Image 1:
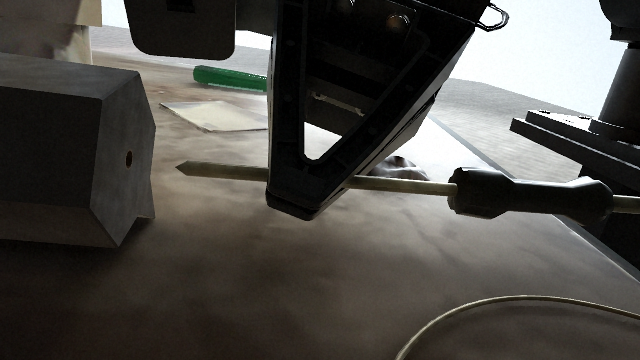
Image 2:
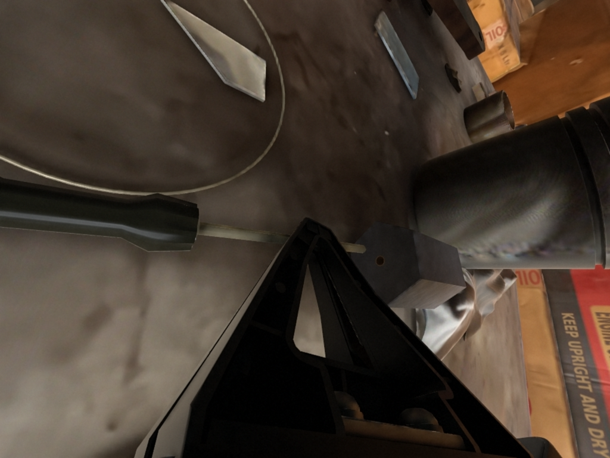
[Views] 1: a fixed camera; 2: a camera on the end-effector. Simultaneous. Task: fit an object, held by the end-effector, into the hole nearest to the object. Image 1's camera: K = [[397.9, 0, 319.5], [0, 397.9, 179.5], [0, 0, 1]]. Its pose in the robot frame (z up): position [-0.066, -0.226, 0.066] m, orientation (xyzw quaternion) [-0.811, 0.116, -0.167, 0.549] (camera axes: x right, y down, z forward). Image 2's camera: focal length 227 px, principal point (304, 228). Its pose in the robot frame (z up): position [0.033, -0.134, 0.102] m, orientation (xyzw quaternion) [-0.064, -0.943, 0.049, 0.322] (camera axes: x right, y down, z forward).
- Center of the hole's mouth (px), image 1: (129, 159)
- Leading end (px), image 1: (174, 167)
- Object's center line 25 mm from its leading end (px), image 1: (272, 175)
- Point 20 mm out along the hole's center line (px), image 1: (207, 168)
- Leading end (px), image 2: (366, 249)
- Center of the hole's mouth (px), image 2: (380, 260)
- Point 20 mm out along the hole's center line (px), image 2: (354, 255)
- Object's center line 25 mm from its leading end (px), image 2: (329, 244)
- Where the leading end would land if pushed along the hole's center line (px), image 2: (381, 253)
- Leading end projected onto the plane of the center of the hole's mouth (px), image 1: (123, 161)

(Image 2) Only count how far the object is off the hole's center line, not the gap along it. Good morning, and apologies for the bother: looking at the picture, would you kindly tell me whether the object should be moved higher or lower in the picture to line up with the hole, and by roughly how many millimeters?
Lower, by 3.9 mm

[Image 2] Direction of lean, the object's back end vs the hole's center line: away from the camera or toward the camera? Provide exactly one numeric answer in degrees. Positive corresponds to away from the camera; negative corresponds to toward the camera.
-1

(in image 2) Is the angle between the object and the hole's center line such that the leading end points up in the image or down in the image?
Up

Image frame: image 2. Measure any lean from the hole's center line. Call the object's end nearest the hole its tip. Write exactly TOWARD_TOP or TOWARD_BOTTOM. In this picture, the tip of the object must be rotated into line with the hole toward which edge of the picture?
TOWARD_BOTTOM
